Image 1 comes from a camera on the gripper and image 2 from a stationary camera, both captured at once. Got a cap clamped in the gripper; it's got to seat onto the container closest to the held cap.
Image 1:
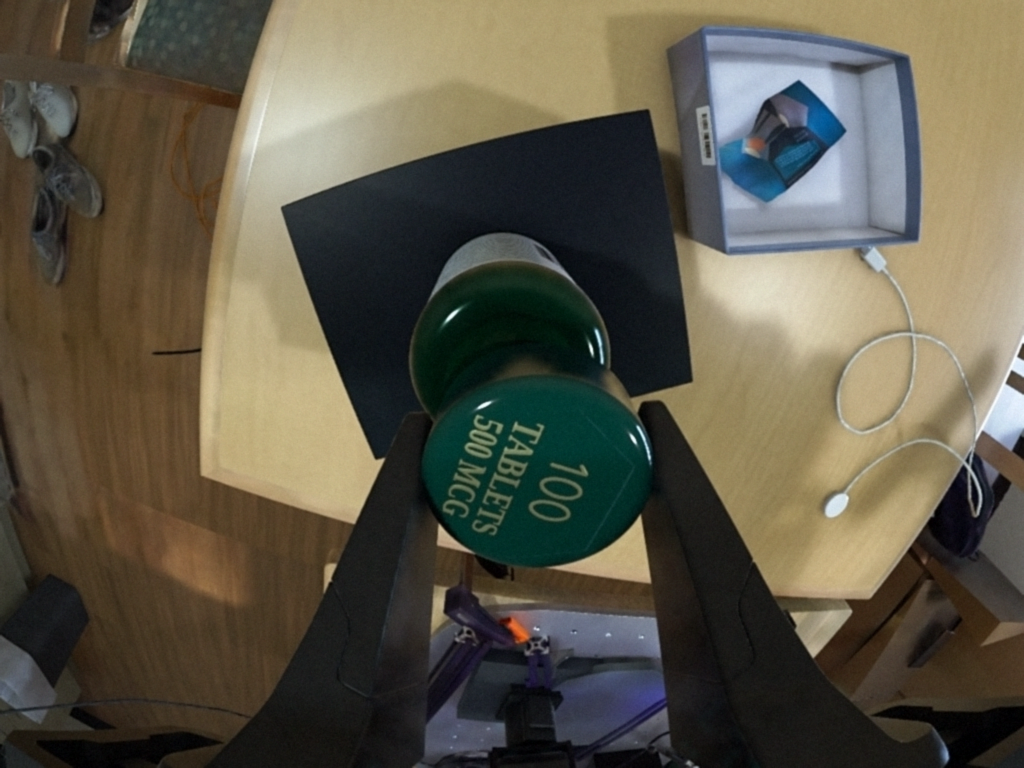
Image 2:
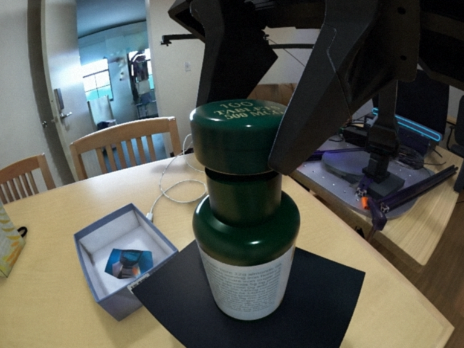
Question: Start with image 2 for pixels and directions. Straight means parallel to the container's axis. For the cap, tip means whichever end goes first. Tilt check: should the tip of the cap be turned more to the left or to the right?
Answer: right

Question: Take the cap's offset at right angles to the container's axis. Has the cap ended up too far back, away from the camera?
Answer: Yes

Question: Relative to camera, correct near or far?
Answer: Near

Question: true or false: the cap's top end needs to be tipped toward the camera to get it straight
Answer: false

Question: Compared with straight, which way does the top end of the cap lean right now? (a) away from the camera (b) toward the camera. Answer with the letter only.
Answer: b
